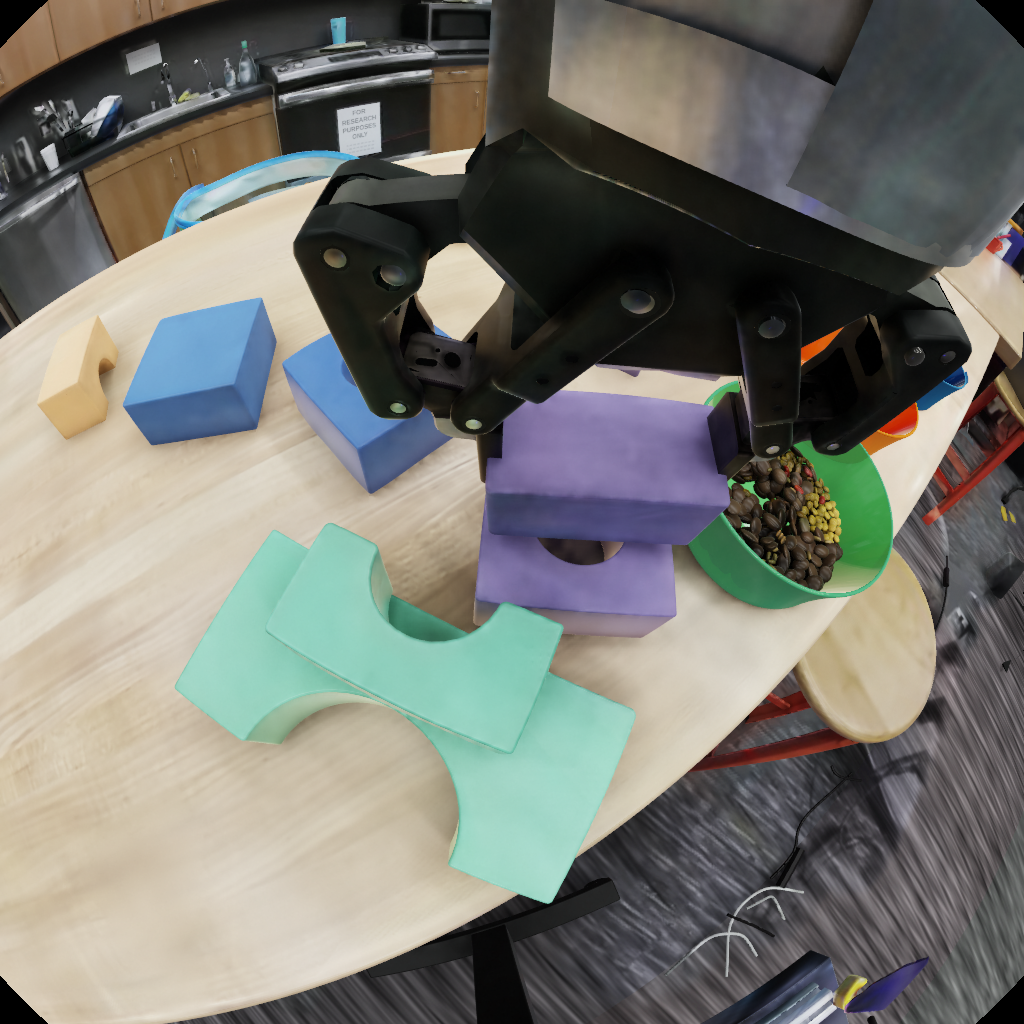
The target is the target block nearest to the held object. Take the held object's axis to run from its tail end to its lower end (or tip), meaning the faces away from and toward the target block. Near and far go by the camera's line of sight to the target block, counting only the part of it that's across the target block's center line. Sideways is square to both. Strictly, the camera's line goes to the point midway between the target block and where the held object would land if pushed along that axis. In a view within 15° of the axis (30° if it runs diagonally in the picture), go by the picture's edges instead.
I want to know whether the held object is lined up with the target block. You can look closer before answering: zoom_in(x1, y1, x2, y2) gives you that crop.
zoom_in(420, 310, 760, 650)
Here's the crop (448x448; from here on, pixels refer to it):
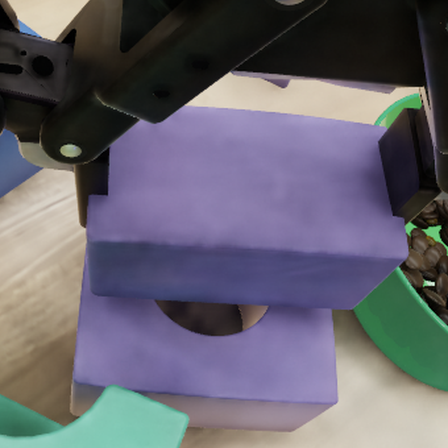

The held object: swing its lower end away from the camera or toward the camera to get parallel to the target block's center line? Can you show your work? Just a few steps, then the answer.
If it were straight, the held object would be seen about 34° from end-on
It's seen about 28° from end-on
Its tail end leans 34 - 28 = 6° toward the camera, so its lower end points away from the camera
Answer: toward

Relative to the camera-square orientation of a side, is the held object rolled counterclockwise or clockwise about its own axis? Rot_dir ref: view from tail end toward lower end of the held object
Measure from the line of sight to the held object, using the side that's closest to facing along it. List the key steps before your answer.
Across its lower end, its midline runs from [94, 233] to [350, 250]
Square to the camera, that would run from [107, 188] to [345, 296]
So it's rolled about 23° counterclockwise
Answer: counterclockwise

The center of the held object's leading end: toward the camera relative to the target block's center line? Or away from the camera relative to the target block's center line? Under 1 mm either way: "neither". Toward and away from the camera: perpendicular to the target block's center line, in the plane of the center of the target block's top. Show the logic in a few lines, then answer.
Lower end at [226, 241], target block at [212, 274]
Gap along the axis ≈ 10.0 mm
Pushed straight on, it lands at [219, 258]
Its miss has a component of 17.0 px away from the camera
Scale that way ≈ 2.84 px/mm
Offset = 17.0 / 2.84 = 6.0 mm
Answer: away

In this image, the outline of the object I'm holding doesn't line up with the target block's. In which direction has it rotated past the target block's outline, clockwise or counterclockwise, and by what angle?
Counterclockwise, 2°.

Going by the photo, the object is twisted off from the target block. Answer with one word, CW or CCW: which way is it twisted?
CCW
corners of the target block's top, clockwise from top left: [95, 157], [320, 186], [340, 406], [70, 385]
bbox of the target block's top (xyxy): [70, 157, 340, 406]
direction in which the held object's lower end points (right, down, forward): [-0.04, 0.39, 0.92]
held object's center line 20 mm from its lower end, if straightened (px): [244, 202]
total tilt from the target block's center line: 6 degrees
